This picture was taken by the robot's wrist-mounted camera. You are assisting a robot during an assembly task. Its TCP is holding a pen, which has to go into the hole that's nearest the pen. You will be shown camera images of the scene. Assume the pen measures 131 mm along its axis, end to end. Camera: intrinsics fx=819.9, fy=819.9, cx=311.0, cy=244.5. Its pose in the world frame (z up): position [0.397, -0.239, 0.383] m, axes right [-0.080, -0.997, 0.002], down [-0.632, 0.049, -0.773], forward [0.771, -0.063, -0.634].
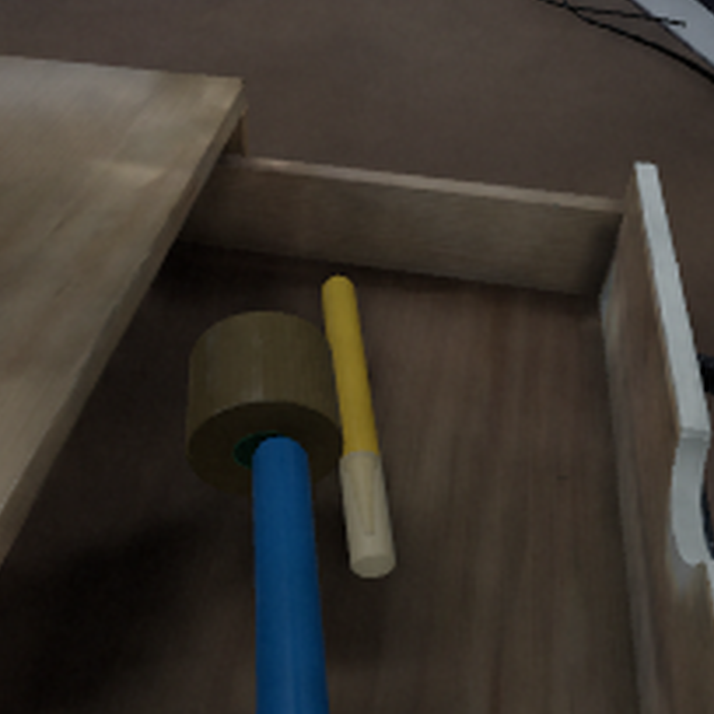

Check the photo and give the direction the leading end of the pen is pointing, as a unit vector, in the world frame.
[0.99, -0.01, -0.14]
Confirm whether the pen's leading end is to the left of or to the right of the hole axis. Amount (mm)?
right, 4 mm
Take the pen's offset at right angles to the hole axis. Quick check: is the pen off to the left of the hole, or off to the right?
It's off to the right.
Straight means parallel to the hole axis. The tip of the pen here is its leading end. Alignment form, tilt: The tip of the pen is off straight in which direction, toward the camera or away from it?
The tip is off straight by 8° away from the camera.
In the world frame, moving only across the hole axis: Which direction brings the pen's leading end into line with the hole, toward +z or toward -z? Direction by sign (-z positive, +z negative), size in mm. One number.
+12
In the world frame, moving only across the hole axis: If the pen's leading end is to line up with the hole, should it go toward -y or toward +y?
+y
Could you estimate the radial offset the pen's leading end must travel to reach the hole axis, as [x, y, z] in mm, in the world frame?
[0.0, 3.8, -12.2]
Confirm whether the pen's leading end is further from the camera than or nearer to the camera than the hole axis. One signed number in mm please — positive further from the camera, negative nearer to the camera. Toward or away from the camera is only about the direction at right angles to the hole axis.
-12
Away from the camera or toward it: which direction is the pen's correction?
Away from the camera.
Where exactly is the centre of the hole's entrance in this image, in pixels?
(265, 452)
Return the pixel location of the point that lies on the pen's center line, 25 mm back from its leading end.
(282, 525)
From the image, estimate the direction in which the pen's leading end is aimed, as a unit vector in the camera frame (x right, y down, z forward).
[-0.07, -0.52, 0.85]
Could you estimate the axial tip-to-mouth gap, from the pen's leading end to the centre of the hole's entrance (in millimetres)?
9 mm
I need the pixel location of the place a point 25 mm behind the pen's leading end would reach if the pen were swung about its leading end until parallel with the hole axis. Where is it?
(284, 533)
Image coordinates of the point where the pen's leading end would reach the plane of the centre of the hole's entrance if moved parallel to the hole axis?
(277, 424)
